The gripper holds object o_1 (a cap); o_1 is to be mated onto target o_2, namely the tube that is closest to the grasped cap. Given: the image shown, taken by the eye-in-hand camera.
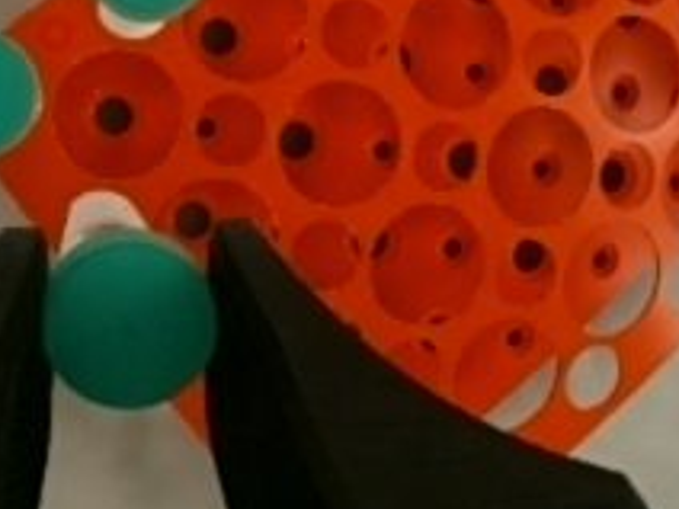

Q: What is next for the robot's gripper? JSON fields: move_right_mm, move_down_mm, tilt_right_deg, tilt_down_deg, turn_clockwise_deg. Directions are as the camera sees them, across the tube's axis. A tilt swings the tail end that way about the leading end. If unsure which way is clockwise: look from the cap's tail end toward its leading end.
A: {"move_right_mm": -1.7, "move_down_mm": 0.0, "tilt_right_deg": 0, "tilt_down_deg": 0, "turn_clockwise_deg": 0}
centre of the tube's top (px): (110, 271)
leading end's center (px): (127, 310)
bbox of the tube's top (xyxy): [57, 218, 164, 323]
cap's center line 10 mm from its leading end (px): (129, 328)
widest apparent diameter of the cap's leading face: 171 px
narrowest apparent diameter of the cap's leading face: 162 px

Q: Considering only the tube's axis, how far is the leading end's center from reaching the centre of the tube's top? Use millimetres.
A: Unclear when looking along the axis: roughly 24 to 40 mm. A side view would settle it.
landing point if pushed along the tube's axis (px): (121, 271)
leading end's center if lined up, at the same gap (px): (113, 310)
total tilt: 0 deg
